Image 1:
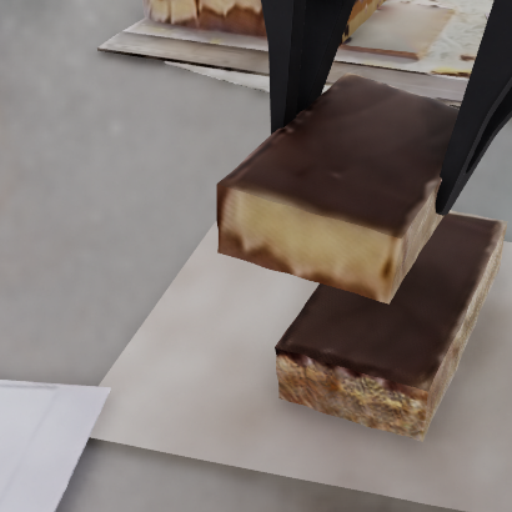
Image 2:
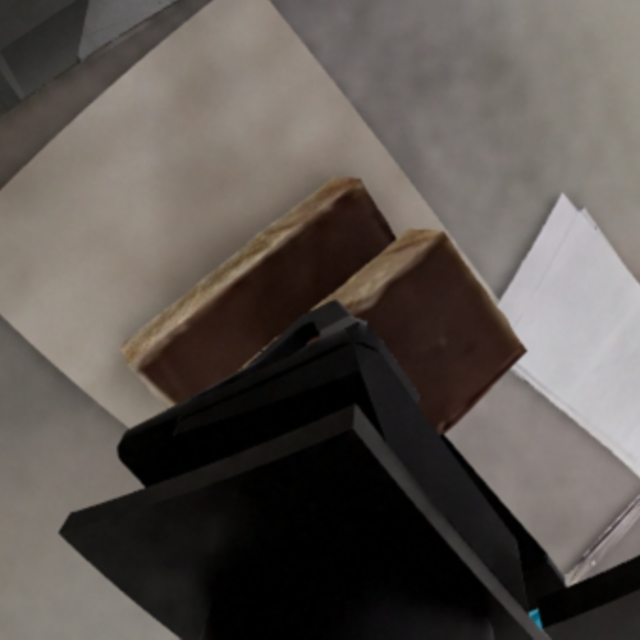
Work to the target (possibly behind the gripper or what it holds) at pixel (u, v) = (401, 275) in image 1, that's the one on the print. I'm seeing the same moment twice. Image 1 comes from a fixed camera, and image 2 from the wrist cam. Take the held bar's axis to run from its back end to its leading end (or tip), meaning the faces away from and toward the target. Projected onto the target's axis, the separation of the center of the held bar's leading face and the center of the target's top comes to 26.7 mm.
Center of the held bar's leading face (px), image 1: (357, 207)
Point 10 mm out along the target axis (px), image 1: (402, 252)
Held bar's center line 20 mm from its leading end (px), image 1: (364, 153)
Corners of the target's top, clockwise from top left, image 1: (384, 193), (506, 218), (424, 387), (271, 346)
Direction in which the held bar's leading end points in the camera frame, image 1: [-0.12, 0.68, 0.73]
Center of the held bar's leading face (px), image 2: (354, 373)
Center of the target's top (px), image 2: (291, 327)
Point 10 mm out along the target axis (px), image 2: (301, 334)
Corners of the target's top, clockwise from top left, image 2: (128, 367), (364, 181), (427, 287), (219, 466)
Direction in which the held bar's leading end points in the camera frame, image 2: [-0.37, 0.02, 0.93]
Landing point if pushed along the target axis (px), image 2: (322, 350)
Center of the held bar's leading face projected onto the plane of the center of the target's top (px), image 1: (356, 272)

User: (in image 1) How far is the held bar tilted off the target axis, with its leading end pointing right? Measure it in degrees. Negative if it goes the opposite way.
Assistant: -6.3

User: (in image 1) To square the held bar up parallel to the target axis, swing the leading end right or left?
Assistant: Right

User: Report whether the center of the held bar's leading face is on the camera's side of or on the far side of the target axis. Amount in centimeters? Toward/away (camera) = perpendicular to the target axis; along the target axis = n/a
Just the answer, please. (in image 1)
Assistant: Far side, 0.13 cm

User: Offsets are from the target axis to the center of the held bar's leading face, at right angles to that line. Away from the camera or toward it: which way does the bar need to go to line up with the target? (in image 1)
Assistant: toward

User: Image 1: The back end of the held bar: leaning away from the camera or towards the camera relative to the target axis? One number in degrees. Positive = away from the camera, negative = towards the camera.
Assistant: -0.7

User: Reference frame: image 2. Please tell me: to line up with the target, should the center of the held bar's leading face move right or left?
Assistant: Left

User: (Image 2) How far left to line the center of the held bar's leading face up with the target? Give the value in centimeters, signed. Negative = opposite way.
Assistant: +1.26

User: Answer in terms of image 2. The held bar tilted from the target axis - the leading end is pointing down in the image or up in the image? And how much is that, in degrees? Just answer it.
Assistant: Down, 4.3 deg

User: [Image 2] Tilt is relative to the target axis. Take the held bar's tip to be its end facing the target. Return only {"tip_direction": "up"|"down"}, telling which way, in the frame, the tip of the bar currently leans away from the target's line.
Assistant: {"tip_direction": "down"}
